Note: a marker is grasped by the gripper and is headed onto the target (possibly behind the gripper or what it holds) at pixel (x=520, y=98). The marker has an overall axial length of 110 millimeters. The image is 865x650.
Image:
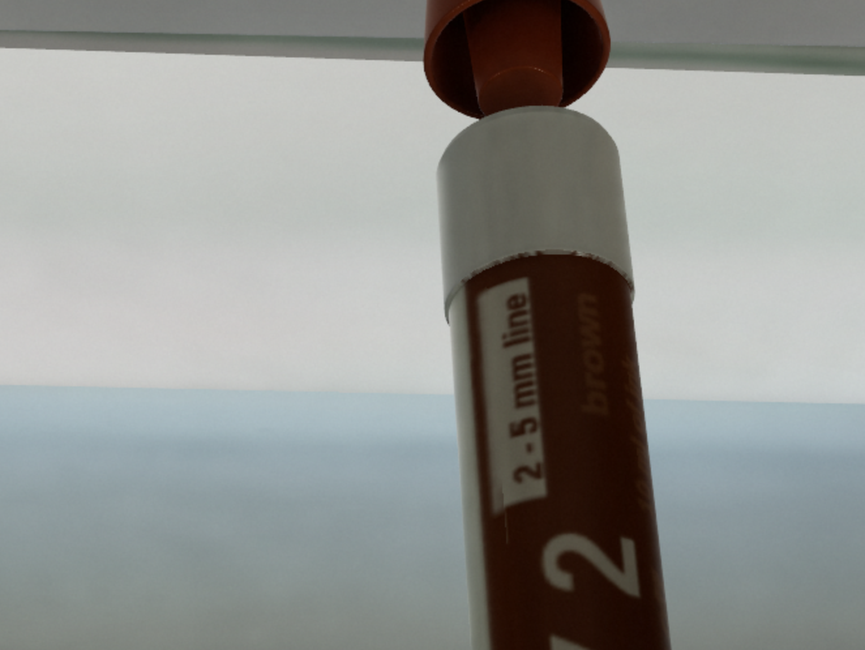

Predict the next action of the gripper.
Swing the marker's tail end 4° toward the viewer, pivoting on its leading end. Then guide it straight on.
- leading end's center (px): (526, 161)
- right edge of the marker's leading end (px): (618, 148)
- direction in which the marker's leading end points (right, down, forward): [-0.01, -0.91, 0.42]
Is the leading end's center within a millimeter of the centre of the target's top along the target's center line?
no
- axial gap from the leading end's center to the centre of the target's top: 8.2 mm
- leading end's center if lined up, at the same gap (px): (527, 161)
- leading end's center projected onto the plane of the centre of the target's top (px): (519, 97)
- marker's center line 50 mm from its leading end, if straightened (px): (572, 613)
